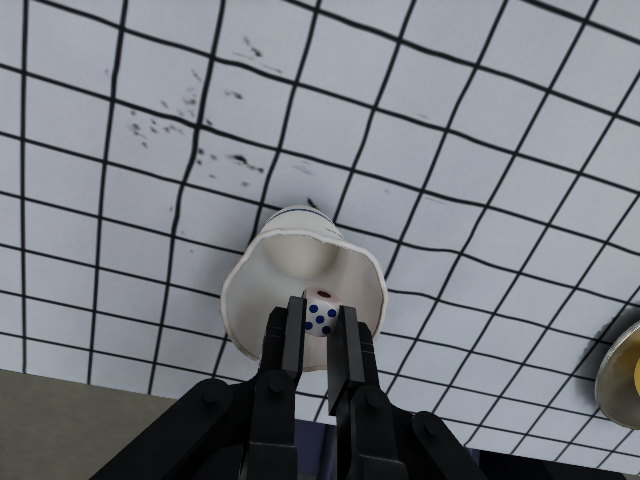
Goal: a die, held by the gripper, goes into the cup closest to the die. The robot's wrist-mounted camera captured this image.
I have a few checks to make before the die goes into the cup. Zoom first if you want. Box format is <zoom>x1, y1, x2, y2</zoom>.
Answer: <zoom>90, 140, 430, 480</zoom>
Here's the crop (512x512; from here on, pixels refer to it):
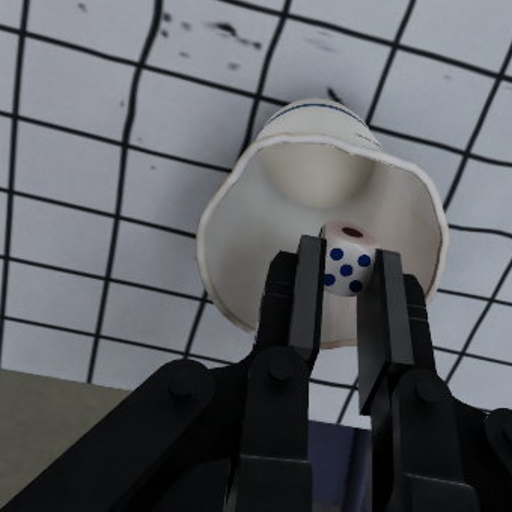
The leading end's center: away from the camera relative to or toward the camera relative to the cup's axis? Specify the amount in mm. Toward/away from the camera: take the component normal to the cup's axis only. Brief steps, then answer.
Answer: Leading end at [342, 246], cup at [328, 252]
Gap along the axis ≈ 2.5 mm
Pushed straight in, it lands at [341, 241]
Its miss has a component of 10.1 px toward the camera
Scale that way ≈ 2.78 px/mm
Offset = 10.1 / 2.78 = 3.6 mm
Answer: toward, 3.6 mm
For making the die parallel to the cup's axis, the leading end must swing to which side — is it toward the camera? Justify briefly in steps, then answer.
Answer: Leading end at [342, 246]
10 mm back along its center line: [344, 260]
If it were straight, that would be at [343, 266]
The difference has a component of 5.2 px toward the camera
At about 2.96 px/mm, that's 5.2 / 2.96 = 1.8 mm
Its tail end leans asin(1.8 / 10) = 10° that way, so its leading end points away from the camera
Answer: yes
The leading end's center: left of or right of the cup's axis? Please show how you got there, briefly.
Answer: Leading end at [342, 246], cup at [328, 252]
Gap along the axis ≈ 2.5 mm
Pushed straight in, it lands at [341, 241]
Its miss has a component of 13.8 px right
Scale that way ≈ 3.31 px/mm
Offset = 13.8 / 3.31 = 4.2 mm
Answer: right
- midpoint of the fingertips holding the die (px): [342, 284]
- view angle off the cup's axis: 35°
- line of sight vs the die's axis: 24°
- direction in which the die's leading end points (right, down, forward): [-0.08, -0.24, 0.97]
